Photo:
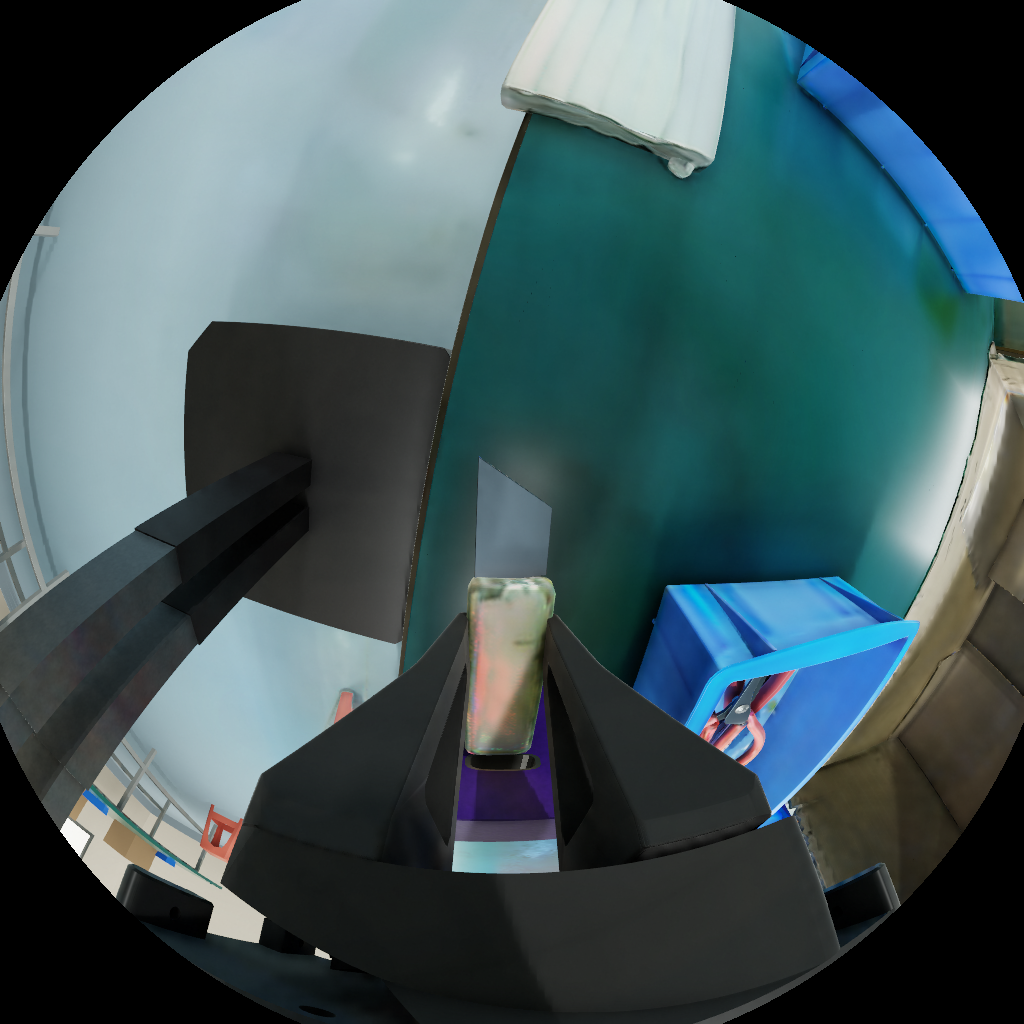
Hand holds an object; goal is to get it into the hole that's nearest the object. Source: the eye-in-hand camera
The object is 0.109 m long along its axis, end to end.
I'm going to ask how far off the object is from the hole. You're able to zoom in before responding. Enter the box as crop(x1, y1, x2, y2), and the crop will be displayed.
crop(390, 550, 630, 790)
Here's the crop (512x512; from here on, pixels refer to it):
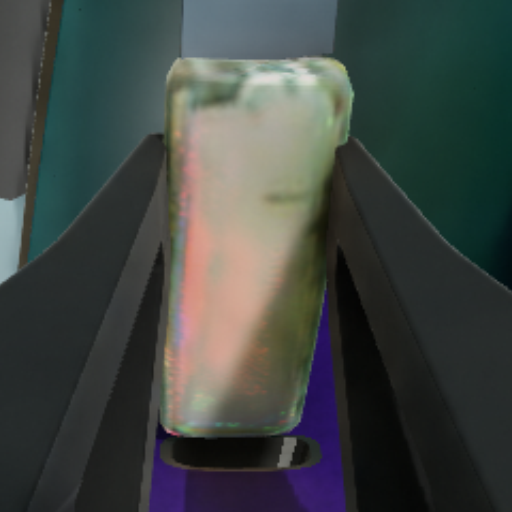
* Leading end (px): [228, 426]
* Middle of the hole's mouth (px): [241, 452]
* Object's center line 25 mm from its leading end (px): [236, 342]
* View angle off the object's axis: 34 degrees
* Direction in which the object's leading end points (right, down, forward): [-0.07, 0.94, 0.34]
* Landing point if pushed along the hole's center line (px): [226, 443]
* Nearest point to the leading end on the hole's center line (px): [244, 435]
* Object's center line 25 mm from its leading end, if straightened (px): [240, 345]
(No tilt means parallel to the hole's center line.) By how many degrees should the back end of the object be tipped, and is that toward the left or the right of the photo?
2°, toward the right.
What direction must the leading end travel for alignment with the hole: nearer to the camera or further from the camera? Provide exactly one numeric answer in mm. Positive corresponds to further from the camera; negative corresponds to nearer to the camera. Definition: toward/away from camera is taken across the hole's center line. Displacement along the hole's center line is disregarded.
-1.5
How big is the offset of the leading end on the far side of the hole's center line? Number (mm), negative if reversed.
+1.5
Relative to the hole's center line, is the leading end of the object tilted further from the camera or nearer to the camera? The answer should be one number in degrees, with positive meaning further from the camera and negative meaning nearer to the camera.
-1
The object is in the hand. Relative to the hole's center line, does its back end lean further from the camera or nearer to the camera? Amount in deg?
1 degree further
